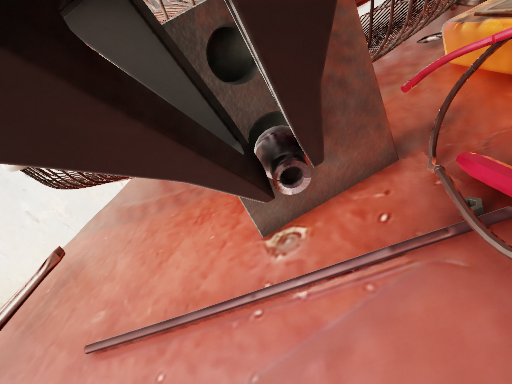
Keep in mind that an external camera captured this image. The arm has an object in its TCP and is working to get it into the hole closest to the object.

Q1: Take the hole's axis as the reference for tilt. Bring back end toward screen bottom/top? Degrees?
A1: Toward screen top, 4°

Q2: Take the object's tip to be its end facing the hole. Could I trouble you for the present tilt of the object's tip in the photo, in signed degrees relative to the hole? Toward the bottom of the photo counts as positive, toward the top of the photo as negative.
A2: -4°

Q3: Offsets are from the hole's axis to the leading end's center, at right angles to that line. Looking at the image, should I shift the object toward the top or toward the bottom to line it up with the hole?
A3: Shift it toward the top of the image.

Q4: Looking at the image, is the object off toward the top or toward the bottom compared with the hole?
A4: It's off toward the bottom of the image.

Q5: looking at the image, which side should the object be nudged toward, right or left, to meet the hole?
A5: right

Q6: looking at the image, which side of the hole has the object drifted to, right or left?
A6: left

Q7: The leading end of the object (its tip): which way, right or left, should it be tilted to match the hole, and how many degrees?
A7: Left, 10°

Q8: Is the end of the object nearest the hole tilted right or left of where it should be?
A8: right

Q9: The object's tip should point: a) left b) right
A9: a
